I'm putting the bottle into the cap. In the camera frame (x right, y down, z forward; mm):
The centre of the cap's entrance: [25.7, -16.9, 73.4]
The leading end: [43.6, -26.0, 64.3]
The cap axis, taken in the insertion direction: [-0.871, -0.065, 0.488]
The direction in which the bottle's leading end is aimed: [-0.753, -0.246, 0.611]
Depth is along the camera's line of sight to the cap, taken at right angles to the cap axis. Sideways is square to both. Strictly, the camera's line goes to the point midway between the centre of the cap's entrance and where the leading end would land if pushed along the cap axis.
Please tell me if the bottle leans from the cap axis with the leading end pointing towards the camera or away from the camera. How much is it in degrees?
12° away
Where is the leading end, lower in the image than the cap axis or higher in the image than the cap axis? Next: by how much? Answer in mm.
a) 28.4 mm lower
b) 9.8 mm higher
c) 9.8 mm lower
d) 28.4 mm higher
b
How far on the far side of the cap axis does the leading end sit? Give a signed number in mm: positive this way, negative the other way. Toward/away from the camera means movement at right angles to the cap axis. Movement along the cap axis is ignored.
3.5
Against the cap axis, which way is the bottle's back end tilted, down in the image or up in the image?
Down
